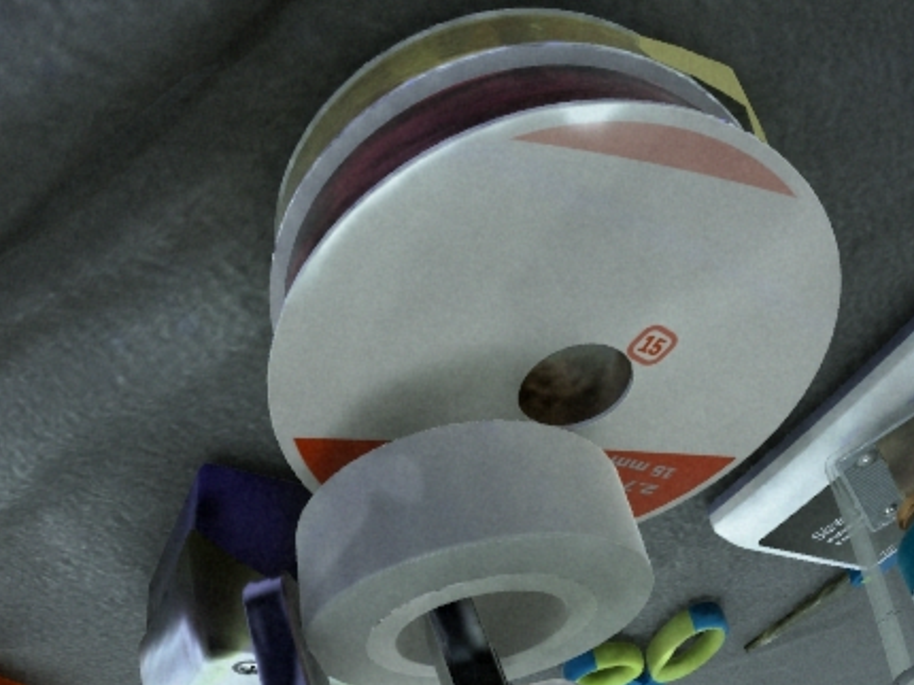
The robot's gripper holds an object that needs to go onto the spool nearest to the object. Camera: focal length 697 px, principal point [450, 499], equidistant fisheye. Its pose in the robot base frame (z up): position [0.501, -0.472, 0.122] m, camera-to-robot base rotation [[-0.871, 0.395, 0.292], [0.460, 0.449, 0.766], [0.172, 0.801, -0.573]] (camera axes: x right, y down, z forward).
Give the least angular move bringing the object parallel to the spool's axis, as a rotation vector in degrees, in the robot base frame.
[1, -1, 0]
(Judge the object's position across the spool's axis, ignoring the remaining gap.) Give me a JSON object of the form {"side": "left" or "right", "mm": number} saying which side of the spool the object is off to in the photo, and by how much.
{"side": "left", "mm": 24.9}
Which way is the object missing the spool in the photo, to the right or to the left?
It's missing it to the left.
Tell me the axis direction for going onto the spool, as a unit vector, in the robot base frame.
[0.00, 0.00, -1.00]
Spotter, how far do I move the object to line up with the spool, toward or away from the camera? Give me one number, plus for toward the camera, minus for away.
+9.9 mm
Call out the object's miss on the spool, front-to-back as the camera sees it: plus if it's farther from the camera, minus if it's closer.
+9.9 mm
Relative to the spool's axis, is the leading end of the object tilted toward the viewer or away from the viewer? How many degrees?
2° toward
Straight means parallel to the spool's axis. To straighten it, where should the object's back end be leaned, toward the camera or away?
It should be leaned toward the camera.
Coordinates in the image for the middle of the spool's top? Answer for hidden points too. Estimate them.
[577, 390]
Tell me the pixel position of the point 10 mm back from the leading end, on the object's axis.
[472, 580]
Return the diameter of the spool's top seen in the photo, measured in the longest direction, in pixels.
593
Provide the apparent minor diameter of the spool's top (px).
422
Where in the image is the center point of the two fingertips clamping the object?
[356, 587]
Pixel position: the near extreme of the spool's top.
[522, 114]
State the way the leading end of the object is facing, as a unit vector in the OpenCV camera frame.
[-0.17, -0.82, 0.55]
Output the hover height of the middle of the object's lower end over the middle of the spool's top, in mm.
12.7
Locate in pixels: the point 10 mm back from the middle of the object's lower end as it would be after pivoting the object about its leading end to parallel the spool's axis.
[472, 579]
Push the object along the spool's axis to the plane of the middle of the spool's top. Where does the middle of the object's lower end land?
[448, 468]
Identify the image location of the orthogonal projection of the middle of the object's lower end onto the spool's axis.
[600, 449]
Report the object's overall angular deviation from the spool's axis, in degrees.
2
